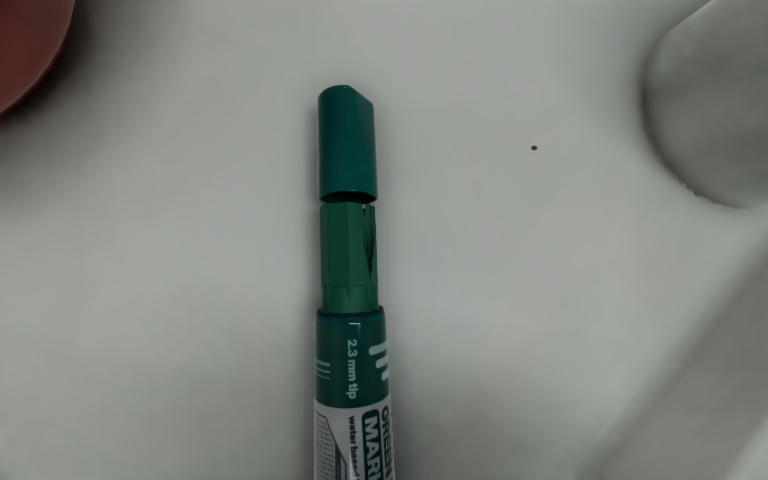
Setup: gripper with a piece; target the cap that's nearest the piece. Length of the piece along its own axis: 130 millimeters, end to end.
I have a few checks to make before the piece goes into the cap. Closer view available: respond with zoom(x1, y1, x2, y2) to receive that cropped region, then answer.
zoom(180, 130, 500, 450)
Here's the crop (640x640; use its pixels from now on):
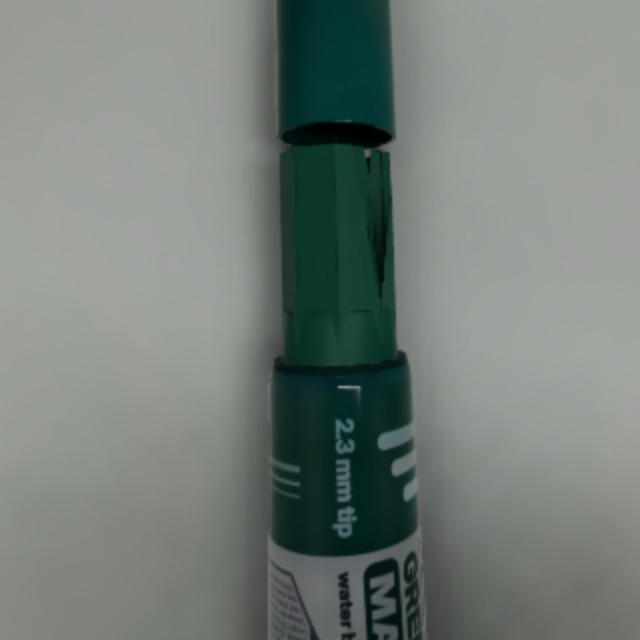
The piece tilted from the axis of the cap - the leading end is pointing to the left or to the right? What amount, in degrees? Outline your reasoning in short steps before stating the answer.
Leading end at (335, 153)
50 mm back along its center line: (345, 514)
If it were straight, that would be at (342, 521)
The difference has a component of 2.6 px to the right
At about 7.43 px/mm, that's 2.6 / 7.43 = 0.3 mm
Its back end leans asin(0.3 / 50) = 0° that way
Final answer: 0 degrees
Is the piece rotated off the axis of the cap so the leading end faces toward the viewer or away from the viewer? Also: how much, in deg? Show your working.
If it were straight, the piece would be seen about 78° from end-on
It's seen about 81° from end-on
Its back end leans 81 - 78 = 3° away from the viewer, so its leading end points toward the viewer
Final answer: Toward, 3 degrees
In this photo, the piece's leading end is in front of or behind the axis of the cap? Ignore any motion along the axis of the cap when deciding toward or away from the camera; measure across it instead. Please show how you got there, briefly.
Leading end at (335, 153), cap at (336, 137)
Gap along the axis ≈ 3.4 mm
Pushed straight in, it lands at (334, 129)
Its miss has a component of 8.0 px toward the viewer
Scale that way ≈ 1.68 px/mm
Offset = 8.0 / 1.68 = 4.8 mm
Final answer: In front
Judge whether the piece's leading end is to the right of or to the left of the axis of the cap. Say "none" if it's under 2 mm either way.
none
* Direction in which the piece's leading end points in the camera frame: [-0.03, -1.00, 0.06]
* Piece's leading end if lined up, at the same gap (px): (336, 160)
